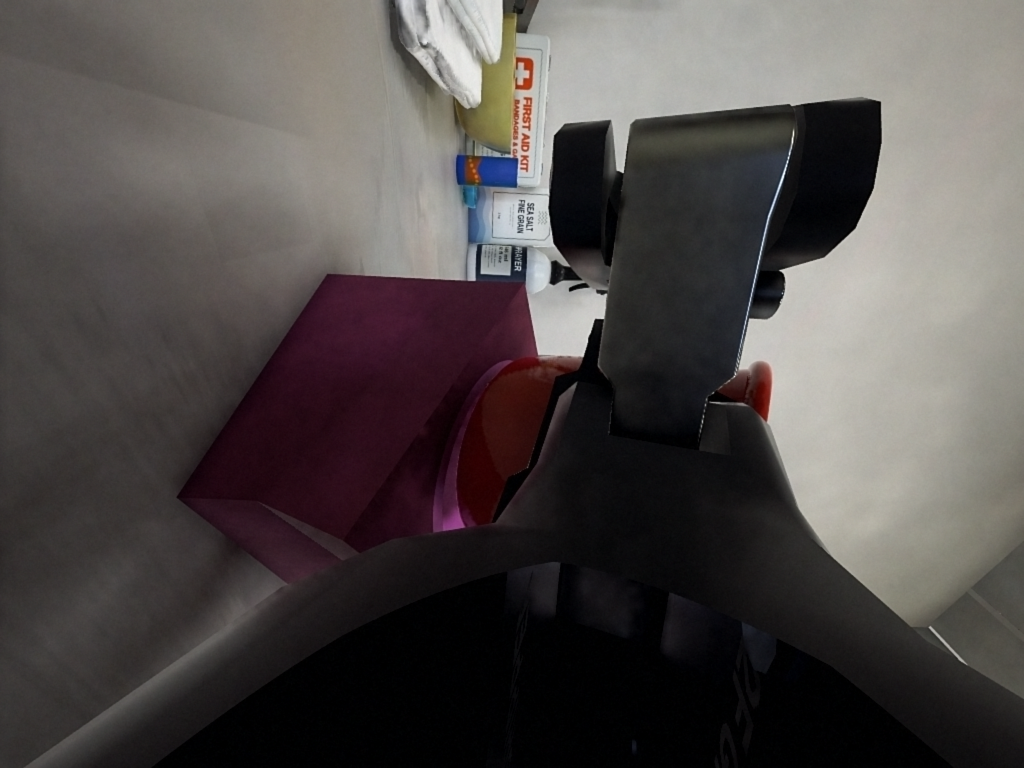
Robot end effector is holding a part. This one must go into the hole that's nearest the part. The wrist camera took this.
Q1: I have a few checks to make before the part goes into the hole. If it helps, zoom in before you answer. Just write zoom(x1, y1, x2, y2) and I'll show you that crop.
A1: zoom(280, 210, 700, 630)
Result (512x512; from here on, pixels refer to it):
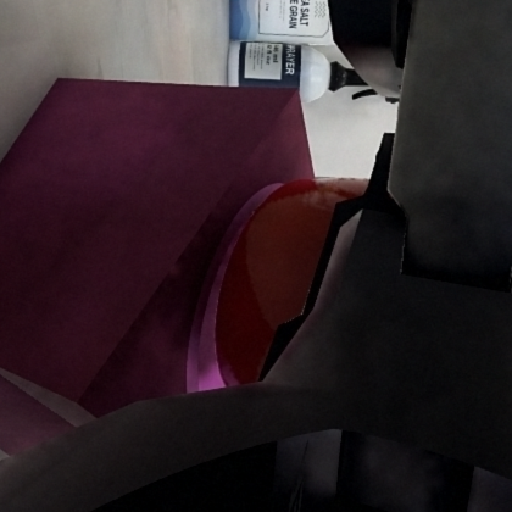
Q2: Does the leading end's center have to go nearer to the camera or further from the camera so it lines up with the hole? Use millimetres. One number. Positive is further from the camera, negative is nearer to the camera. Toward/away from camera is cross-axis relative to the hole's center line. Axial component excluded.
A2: 7.5
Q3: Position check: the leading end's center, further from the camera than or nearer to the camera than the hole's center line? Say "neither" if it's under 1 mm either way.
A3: nearer
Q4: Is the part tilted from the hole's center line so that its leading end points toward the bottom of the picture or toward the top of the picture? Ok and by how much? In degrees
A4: 2° up
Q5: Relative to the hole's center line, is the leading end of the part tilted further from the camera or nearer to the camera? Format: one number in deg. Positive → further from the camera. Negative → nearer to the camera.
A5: 8
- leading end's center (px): [285, 289]
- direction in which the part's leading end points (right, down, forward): [-0.84, -0.14, 0.52]
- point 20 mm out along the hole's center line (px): [315, 321]
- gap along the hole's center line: 9.1 mm
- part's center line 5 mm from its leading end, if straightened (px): [298, 292]
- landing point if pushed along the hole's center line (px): [262, 284]
